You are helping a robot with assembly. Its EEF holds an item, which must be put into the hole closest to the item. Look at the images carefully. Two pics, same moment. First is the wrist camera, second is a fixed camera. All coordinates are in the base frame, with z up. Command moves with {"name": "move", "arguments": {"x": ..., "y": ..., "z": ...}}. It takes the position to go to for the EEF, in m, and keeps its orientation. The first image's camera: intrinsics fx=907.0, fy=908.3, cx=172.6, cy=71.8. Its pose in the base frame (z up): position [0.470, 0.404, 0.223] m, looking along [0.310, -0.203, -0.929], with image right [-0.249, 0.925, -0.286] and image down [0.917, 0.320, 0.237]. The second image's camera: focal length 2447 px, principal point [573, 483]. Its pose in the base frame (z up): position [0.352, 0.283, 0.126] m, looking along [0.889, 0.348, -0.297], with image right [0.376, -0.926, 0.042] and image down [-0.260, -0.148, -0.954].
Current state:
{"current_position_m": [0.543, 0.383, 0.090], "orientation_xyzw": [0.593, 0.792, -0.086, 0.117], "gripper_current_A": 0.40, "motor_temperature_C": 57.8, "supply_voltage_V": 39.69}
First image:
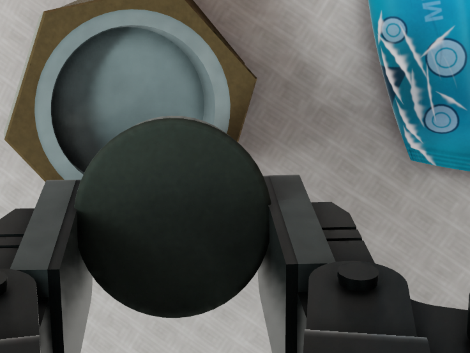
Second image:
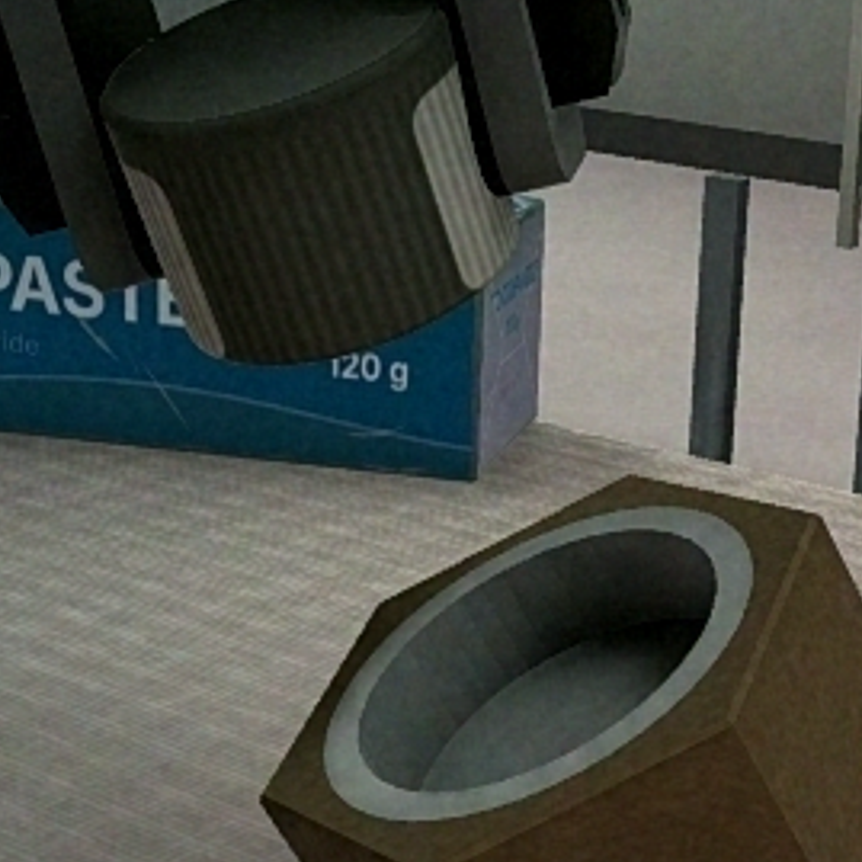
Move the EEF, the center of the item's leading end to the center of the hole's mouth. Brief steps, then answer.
Now at [0.543, 0.383, 0.090]
Move by [-0.002, -0.019, -0.031]
x: 0.543 - 0.002 = 0.541
y: 0.383 - 0.019 = 0.364
z: 0.090 - 0.031 = 0.059
Answer: {"name": "move", "arguments": {"x": 0.541, "y": 0.364, "z": 0.059}}
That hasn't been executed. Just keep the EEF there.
{"name": "move", "arguments": {"x": 0.543, "y": 0.383, "z": 0.090}}
